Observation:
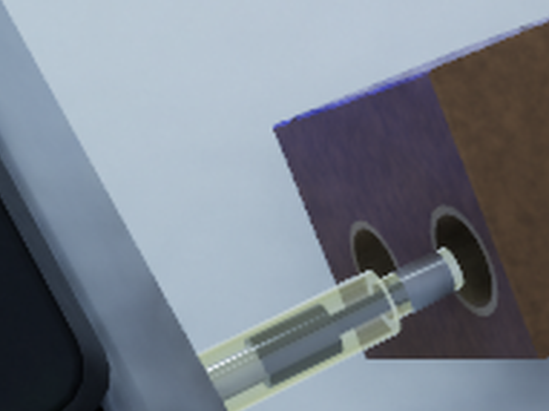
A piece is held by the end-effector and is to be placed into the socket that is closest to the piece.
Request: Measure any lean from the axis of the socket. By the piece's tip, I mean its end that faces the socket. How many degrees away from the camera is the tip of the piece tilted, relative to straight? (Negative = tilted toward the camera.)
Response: -6.4°
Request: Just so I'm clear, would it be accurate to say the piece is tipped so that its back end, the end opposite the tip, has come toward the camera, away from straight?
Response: No
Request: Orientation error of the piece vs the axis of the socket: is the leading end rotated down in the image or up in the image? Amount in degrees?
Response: up, 1.5 degrees
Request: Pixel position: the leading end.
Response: x=452, y=267
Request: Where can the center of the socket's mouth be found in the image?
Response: x=463, y=261
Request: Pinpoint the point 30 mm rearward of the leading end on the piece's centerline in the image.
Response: x=264, y=360
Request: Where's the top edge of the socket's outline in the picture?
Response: x=442, y=214
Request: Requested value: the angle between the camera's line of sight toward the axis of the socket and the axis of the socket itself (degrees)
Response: 65.3 degrees
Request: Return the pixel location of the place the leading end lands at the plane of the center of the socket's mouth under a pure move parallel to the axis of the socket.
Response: x=464, y=261
